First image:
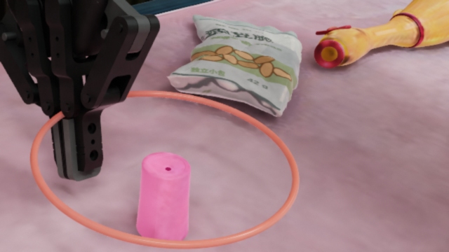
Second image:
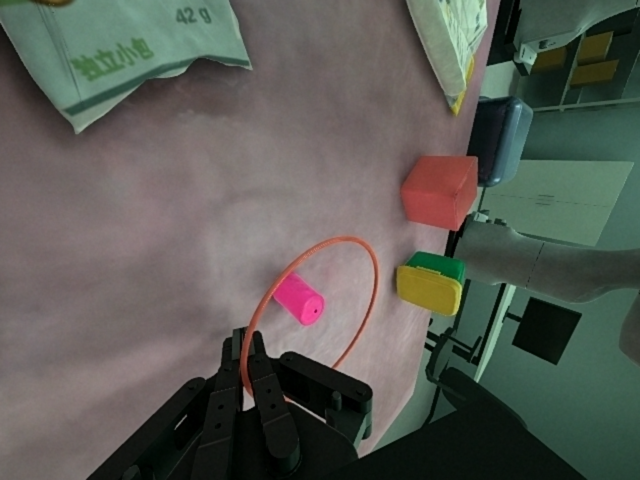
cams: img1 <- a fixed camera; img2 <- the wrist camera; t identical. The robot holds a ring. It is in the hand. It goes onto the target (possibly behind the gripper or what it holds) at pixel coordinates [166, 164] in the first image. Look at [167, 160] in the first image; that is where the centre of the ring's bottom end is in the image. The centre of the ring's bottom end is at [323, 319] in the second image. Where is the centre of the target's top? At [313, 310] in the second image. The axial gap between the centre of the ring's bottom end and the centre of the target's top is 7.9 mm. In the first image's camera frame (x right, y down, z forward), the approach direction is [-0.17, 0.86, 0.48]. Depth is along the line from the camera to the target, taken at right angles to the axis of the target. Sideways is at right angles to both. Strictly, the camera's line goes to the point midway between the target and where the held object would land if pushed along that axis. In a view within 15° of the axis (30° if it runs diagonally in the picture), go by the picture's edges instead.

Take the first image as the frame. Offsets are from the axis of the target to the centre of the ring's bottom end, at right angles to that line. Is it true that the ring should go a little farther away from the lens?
Yes
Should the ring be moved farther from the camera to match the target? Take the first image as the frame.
Yes
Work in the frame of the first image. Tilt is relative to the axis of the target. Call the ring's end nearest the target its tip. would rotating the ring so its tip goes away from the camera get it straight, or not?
no
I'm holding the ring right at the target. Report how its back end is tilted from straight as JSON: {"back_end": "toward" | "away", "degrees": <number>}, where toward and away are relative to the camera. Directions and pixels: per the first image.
{"back_end": "toward", "degrees": 3}
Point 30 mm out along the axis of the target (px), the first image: [173, 118]
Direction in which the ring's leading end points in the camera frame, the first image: [-0.15, 0.84, 0.51]
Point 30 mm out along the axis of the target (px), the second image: [339, 330]
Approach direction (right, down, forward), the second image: [-0.67, -0.27, 0.70]
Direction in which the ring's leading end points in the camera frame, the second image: [-0.68, -0.31, 0.67]
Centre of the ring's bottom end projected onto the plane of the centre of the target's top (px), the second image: [317, 314]
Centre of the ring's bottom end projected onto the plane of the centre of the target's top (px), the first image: [166, 172]
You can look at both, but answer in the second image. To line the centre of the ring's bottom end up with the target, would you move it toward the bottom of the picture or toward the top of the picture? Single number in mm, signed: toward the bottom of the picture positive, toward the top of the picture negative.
-0.1
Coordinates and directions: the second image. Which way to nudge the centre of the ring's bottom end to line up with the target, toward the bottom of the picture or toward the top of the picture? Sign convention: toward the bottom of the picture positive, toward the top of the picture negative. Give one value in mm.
-0.1
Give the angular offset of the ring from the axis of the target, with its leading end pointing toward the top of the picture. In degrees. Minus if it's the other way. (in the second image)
1
